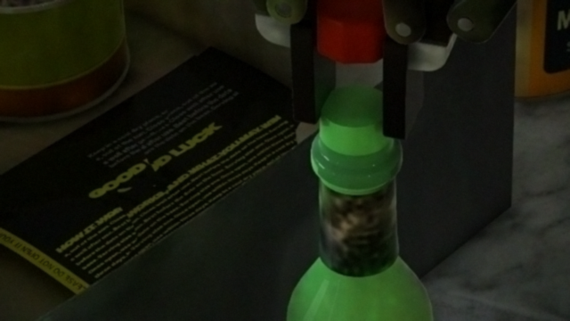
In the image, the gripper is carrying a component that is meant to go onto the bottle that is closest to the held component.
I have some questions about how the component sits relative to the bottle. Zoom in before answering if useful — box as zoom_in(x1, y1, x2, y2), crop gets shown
zoom_in(240, 0, 470, 230)
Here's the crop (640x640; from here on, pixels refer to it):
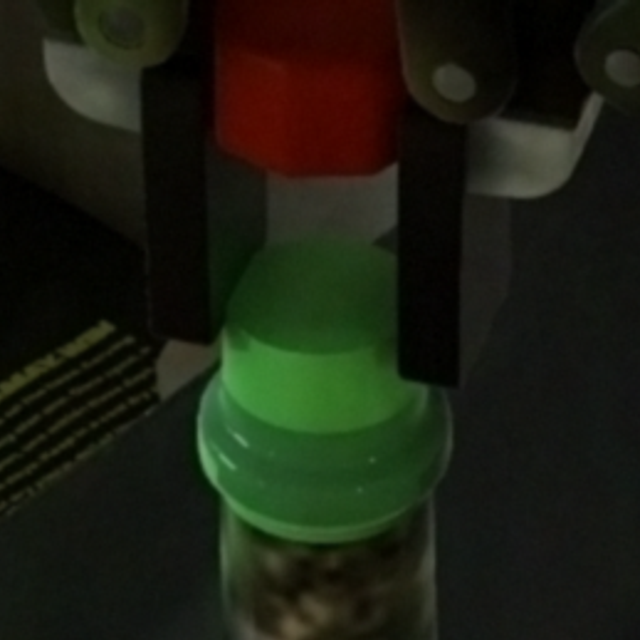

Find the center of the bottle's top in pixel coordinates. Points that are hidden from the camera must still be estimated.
[321, 294]

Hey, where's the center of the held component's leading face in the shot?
[320, 122]

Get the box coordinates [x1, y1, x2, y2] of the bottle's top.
[223, 234, 419, 355]

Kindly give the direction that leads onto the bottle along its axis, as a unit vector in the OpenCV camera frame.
[0.03, 0.78, 0.62]

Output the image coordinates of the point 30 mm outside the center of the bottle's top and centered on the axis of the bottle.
[317, 72]

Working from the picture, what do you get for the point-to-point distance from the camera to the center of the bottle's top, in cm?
71.1 cm

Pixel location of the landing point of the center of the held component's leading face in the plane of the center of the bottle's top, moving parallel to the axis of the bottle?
[323, 310]

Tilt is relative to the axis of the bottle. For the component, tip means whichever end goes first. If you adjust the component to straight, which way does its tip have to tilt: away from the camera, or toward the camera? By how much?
Away from the camera, 5.2 degrees

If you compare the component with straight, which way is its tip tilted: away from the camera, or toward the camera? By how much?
Toward the camera, 5.2 degrees

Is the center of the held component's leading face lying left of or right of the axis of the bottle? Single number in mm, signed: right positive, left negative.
0.2

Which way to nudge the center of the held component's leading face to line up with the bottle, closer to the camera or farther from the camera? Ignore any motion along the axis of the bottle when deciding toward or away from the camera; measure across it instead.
farther

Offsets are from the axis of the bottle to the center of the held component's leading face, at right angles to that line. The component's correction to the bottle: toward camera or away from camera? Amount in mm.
Away from camera, 2.9 mm.

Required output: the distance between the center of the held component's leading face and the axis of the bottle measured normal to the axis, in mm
2.9
